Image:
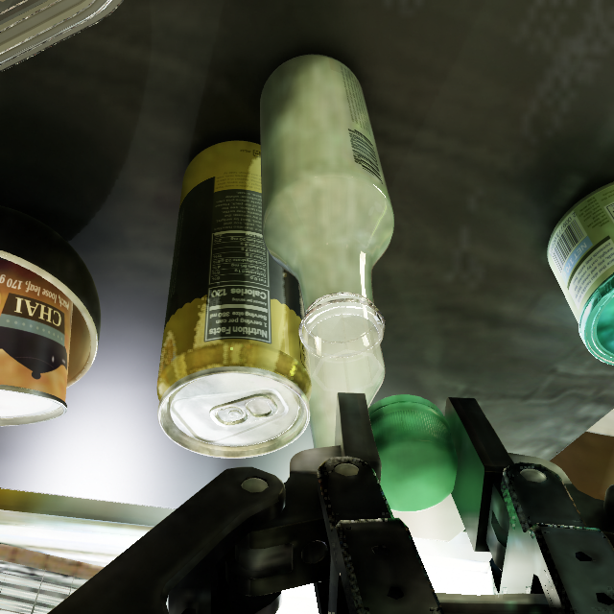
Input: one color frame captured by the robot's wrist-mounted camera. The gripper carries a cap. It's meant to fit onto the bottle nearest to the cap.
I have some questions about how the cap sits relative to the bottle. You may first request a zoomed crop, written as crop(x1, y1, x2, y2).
crop(280, 330, 520, 570)
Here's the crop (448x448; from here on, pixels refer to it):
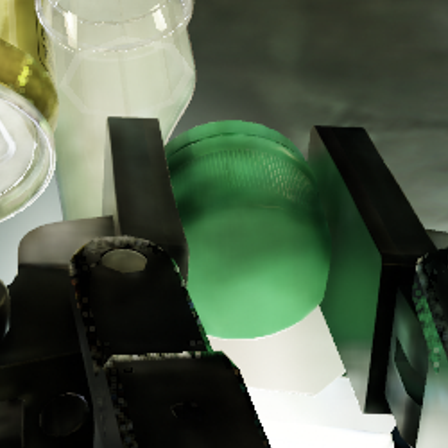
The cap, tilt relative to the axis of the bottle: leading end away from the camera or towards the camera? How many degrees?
away, 20.3°
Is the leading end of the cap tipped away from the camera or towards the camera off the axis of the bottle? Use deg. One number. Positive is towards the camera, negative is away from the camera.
-20.3
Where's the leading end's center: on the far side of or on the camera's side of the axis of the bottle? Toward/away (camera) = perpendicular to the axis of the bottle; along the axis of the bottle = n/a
far side
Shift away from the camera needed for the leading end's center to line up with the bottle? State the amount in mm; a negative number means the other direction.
-5.3
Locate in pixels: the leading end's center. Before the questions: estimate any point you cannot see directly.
(226, 190)
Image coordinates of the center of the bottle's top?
(126, 79)
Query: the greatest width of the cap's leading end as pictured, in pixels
171 px
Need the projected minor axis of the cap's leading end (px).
136 px
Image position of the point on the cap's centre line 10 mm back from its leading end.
(235, 234)
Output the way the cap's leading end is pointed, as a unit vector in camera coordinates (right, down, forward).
[0.01, -0.44, 0.90]
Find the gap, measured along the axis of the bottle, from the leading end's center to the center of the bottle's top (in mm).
19.0 mm
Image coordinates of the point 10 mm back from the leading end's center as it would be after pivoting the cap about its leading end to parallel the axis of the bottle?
(238, 250)
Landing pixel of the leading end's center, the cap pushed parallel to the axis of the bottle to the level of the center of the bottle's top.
(206, 88)
